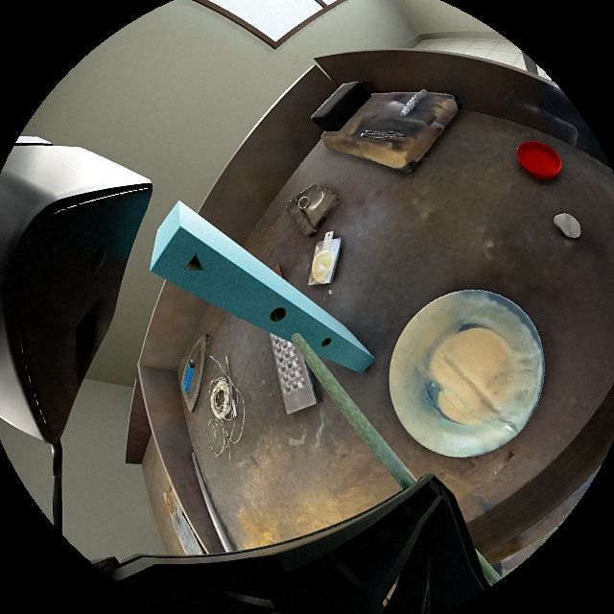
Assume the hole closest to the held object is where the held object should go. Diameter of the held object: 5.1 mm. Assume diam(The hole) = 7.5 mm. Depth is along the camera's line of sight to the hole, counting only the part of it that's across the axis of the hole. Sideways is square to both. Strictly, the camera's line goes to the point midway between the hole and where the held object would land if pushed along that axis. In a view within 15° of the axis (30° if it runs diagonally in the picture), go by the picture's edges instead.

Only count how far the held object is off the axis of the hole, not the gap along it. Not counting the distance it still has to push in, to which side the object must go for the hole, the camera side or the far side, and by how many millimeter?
To the far side, 2 mm.
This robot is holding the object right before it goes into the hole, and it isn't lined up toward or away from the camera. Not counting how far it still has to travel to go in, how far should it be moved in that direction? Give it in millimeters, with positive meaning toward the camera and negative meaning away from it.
-2 mm
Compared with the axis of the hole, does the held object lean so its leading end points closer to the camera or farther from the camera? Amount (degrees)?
Closer, 3°
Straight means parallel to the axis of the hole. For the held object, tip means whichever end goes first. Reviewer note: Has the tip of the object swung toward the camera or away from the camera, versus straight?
The tip has swung 3° toward the camera.
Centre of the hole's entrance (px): (278, 314)
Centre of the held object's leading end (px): (294, 335)
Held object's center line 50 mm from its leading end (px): (369, 434)
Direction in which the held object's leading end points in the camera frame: [-0.51, -0.59, 0.63]
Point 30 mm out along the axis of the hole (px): (309, 359)
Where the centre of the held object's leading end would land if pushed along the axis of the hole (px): (277, 311)
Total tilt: 3°
